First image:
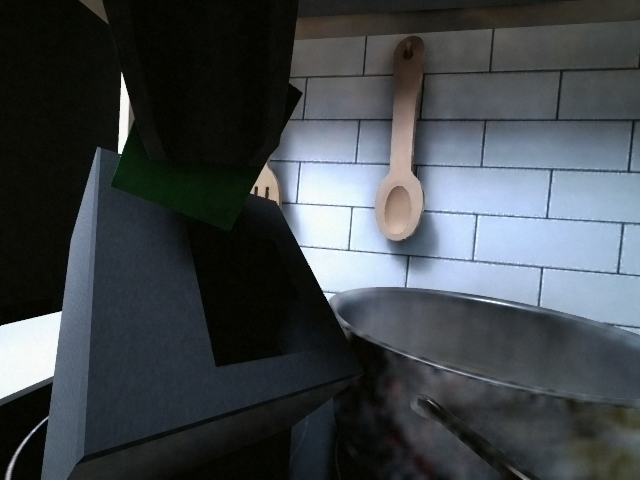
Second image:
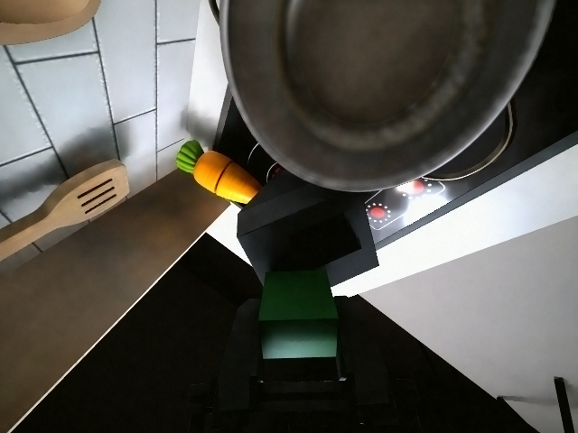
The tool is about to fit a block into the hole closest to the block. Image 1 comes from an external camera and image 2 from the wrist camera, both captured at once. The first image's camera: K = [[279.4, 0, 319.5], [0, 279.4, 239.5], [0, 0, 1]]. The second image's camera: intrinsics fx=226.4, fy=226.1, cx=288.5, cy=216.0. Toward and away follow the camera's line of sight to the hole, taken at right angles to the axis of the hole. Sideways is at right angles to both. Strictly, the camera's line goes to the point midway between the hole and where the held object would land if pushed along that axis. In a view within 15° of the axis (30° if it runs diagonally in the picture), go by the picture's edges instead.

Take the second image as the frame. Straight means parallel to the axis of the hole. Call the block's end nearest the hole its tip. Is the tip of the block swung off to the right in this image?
Yes.

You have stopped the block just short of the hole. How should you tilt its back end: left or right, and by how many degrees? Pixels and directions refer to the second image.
Right, 11°

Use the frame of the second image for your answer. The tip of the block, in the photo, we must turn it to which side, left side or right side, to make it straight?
left

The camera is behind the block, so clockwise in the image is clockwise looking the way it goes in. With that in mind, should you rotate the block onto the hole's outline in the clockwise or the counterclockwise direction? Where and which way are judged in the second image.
Rotate it in the counterclockwise direction.

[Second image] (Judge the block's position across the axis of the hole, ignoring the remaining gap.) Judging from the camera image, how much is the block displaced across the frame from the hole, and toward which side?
30.7 mm toward the left

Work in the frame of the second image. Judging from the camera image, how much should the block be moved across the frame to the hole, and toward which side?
30.7 mm toward the right

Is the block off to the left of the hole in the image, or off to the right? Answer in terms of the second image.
It's off to the left.

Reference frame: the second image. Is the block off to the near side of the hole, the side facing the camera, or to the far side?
far
